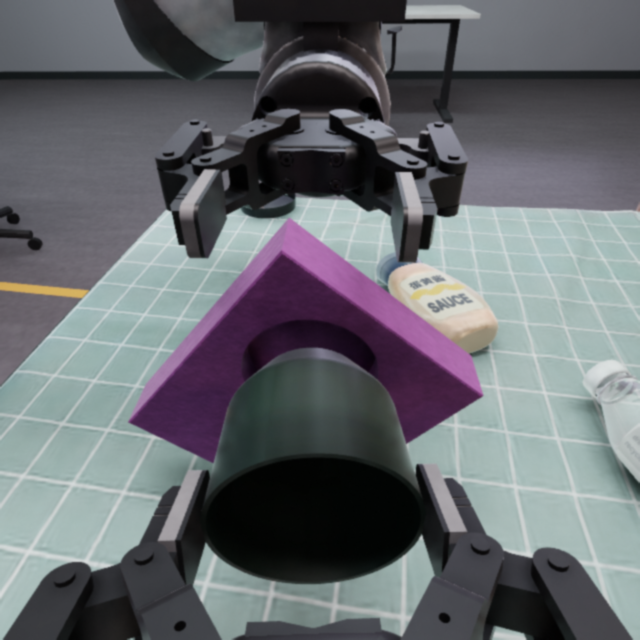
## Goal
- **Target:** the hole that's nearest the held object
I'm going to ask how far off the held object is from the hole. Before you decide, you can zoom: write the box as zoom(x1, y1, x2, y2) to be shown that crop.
zoom(120, 260, 480, 620)
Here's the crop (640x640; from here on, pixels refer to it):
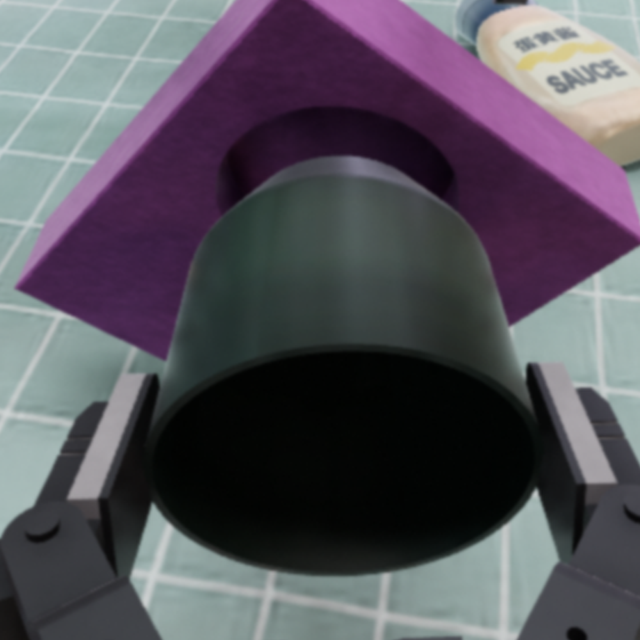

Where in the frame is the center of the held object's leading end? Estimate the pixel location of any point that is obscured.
[339, 230]

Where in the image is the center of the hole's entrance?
[337, 202]

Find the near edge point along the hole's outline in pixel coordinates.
[345, 106]

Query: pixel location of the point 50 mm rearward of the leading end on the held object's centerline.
[342, 393]

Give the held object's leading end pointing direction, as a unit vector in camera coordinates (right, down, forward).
[-0.03, -0.56, 0.83]

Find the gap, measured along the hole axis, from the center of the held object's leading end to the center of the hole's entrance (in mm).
18 mm

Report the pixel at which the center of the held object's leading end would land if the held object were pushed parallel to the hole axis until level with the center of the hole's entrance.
[343, 183]

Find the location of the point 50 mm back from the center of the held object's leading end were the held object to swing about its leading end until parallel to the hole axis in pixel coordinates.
[324, 402]

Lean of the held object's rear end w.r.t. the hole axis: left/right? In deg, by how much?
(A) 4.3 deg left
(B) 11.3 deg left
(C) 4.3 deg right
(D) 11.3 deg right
C

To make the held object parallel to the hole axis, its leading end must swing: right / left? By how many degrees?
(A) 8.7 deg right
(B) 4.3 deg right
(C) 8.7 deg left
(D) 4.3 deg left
B

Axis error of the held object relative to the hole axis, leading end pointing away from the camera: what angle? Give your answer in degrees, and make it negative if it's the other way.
4.1

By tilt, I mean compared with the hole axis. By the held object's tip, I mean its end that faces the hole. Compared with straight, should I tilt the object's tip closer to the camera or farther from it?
Closer to the camera.

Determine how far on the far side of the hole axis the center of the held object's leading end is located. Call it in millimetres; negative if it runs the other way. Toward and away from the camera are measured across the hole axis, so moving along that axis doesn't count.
-7
